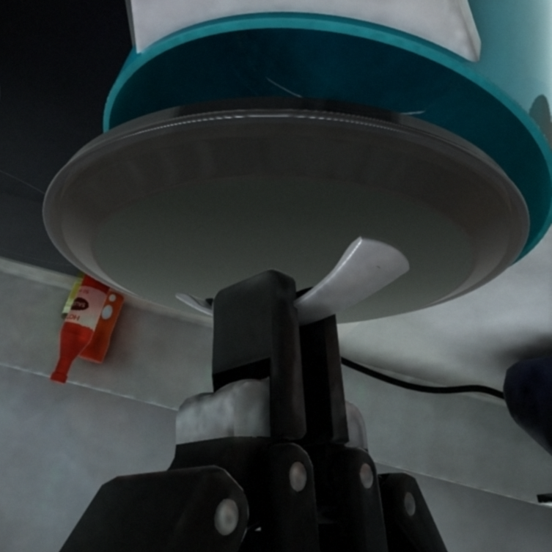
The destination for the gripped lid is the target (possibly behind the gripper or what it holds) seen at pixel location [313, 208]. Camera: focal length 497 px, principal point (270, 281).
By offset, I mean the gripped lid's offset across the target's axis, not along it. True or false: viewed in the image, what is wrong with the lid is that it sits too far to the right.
False
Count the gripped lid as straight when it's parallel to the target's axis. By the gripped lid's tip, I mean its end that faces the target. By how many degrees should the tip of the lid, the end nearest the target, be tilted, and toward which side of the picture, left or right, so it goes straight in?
11° to the right
